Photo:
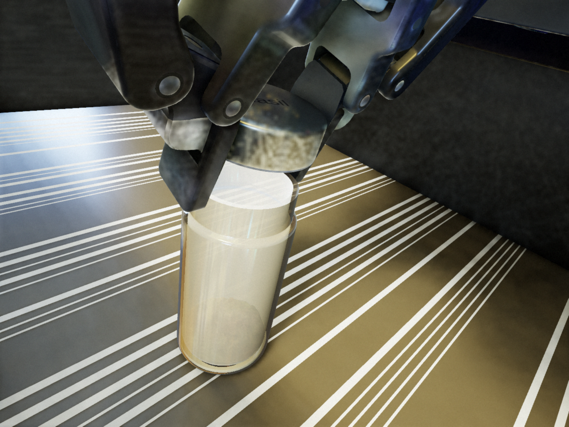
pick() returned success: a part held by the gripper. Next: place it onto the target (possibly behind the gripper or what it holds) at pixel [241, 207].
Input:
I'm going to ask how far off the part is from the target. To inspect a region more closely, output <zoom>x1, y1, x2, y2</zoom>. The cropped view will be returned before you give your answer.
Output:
<zoom>140, 50, 370, 280</zoom>
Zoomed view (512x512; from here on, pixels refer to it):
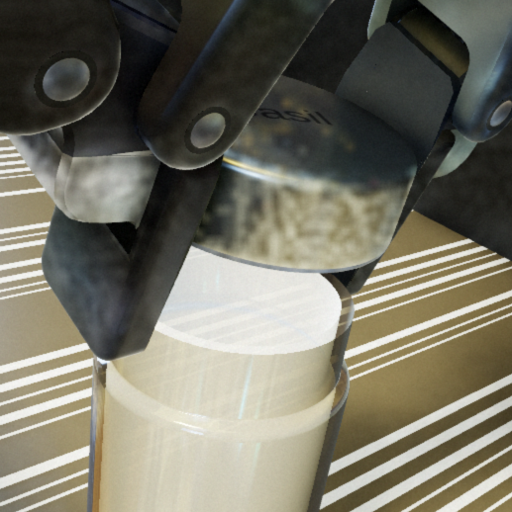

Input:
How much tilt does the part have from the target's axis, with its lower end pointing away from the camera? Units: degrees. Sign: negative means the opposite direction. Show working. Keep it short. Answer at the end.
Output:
If it were straight, the part would be seen about 69° from end-on
It's seen about 66° from end-on
Its tail end leans 69 - 66 = 3° towards the camera, so its lower end points away from the camera
Answer: 3

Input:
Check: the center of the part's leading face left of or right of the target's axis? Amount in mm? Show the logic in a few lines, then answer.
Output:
Lower end at (255, 198), target at (226, 350)
Gap along the axis ≈ 27.0 mm
Pushed straight on, it lands at (233, 344)
Its miss has a component of 5.7 px right
Scale that way ≈ 5.84 px/mm
Offset = 5.7 / 5.84 = 1.0 mm
Answer: Right, 1.0 mm

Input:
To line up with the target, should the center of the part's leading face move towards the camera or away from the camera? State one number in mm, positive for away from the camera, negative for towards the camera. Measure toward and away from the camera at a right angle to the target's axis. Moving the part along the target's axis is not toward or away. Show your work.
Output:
Lower end at (255, 198), target at (226, 350)
Gap along the axis ≈ 27.0 mm
Pushed straight on, it lands at (233, 344)
Its miss has a component of 6.7 px away from the camera
Scale that way ≈ 3.04 px/mm
Offset = 6.7 / 3.04 = 2.2 mm
Answer: -2.2
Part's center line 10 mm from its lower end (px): (270, 138)
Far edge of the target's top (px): (235, 292)
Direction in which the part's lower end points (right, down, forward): [-0.27, 0.79, 0.55]
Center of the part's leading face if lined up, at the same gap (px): (248, 203)
